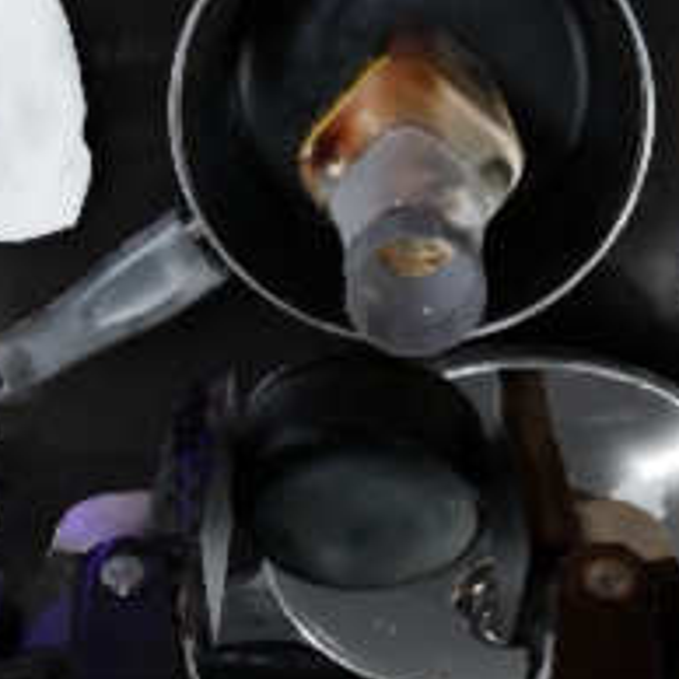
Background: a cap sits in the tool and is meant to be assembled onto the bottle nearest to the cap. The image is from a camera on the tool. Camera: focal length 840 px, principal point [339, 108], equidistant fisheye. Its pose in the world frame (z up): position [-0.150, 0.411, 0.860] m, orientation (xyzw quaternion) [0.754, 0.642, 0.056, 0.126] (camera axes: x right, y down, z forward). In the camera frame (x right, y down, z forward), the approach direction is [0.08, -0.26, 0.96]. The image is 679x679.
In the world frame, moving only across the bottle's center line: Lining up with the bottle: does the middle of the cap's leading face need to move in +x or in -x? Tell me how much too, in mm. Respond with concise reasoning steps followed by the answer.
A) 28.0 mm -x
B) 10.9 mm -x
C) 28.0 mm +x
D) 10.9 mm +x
Move right ≈ 8.9 mm, along [0.17, 0.99, 0.00]
Move away from the camera ≈ 9.5 mm, along [0.99, -0.17, 0.00]
x: 8.9 × 0.17 + 9.5 × 0.99 = 10.9 mm
Final answer: D
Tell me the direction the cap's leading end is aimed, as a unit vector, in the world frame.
[-0.08, -0.01, -1.00]
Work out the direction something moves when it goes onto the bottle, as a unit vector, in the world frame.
[0.00, 0.00, -1.00]
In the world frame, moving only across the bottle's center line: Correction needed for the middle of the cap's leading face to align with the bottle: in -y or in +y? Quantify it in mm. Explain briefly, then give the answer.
Move right ≈ 8.9 mm, along [0.17, 0.99, 0.00]
Move away from the camera ≈ 9.5 mm, along [0.99, -0.17, 0.00]
y: 8.9 × 0.99 + 9.5 × -0.17 = 7.2 mm
Final answer: 7.2 mm +y
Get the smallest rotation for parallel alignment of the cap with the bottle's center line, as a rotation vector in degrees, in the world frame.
[1, -5, 0]
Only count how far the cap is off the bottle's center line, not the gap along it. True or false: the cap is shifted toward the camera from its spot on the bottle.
True
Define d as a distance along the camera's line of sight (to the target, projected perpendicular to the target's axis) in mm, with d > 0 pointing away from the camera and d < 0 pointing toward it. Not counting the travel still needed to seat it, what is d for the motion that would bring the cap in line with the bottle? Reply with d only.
9.5
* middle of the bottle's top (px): [415, 296]
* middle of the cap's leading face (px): [364, 437]
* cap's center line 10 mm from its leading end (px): [363, 479]
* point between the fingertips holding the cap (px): [362, 418]
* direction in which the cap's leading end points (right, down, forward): [0.05, -0.34, 0.94]
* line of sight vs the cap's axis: 42°
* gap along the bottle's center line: 68.3 mm
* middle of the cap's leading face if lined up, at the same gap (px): [416, 481]
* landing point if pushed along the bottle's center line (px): [379, 260]
